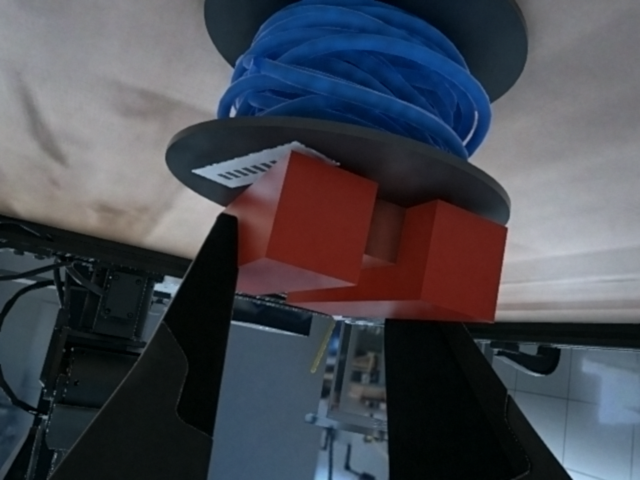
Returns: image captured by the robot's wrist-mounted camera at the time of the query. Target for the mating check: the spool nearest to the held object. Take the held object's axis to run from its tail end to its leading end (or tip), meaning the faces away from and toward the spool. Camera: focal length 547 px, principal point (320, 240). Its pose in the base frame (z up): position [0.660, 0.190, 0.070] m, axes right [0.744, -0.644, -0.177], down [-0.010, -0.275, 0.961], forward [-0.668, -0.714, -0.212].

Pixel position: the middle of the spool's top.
(333, 202)

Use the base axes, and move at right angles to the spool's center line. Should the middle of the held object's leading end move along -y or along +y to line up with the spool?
+y

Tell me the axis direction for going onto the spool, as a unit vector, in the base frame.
[0.00, 0.00, -1.00]

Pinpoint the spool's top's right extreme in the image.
(500, 232)

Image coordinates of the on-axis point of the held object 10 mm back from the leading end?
(326, 262)

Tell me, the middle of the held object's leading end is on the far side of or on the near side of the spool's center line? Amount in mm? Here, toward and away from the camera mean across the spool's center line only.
9 mm to the far side

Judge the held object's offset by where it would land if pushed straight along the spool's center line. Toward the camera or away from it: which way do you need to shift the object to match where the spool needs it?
Toward

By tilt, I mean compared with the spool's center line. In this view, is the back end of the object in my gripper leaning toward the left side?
Yes

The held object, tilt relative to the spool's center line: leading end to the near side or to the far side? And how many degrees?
0.0°

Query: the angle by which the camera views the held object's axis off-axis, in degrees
75.5

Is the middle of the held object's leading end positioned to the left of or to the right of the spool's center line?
right

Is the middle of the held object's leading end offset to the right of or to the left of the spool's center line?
right

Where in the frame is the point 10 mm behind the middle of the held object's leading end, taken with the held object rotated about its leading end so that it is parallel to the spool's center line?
(328, 263)

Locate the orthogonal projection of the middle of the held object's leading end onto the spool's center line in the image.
(332, 209)

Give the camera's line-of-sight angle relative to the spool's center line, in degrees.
73.6

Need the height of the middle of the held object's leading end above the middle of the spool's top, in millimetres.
2

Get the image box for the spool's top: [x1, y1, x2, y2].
[164, 127, 509, 246]

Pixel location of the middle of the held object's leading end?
(336, 220)

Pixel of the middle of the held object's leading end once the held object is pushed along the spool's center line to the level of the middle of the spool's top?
(337, 214)

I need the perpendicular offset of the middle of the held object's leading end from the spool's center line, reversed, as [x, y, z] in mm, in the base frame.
[5.2, 7.6, 0.0]

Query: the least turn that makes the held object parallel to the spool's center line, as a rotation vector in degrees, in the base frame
[1, 2, 0]
